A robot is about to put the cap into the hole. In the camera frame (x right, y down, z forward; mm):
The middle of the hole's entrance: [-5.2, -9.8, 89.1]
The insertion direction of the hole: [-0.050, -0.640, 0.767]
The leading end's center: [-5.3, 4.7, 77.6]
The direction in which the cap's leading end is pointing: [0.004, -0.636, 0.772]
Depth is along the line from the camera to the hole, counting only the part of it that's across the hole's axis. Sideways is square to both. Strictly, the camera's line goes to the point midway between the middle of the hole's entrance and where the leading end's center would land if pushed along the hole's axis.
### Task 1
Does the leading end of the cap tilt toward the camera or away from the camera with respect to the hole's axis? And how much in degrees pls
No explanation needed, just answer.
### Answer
0 deg
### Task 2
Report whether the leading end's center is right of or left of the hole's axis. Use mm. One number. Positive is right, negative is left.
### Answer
-0.8
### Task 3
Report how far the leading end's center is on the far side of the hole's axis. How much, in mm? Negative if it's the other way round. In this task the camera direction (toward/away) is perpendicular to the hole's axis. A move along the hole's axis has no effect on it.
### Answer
+3.8
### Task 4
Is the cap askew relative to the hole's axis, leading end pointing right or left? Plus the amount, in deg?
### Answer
right, 3 deg
